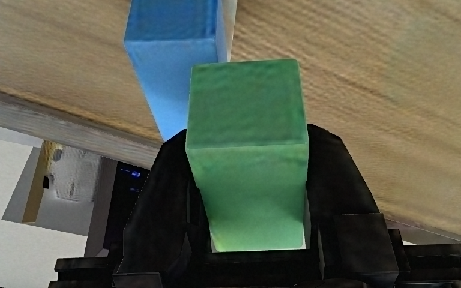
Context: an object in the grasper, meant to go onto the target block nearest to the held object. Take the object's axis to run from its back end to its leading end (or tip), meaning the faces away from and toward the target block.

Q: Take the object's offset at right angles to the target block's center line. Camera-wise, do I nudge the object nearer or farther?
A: farther
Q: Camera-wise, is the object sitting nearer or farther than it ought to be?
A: nearer
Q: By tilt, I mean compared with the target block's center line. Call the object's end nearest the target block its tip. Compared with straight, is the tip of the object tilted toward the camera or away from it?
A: The tip is tilted 7° away from the camera.
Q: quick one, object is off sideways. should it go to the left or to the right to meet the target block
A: to the left
